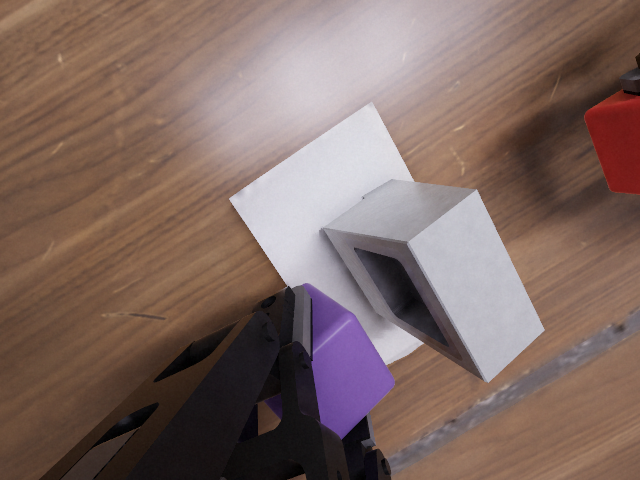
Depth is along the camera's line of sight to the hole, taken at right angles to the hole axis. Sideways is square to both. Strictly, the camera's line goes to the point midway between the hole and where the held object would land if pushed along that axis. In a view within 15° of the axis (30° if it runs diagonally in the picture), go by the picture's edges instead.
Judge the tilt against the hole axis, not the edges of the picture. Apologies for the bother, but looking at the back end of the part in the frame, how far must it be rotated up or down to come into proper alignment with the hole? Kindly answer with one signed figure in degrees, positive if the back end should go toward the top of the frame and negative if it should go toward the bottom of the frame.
+3°

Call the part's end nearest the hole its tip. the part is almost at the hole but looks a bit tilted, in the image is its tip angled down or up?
its tip is angled up.

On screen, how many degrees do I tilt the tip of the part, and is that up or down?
3°, down

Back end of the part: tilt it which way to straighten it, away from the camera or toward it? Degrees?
Away from the camera, 3°
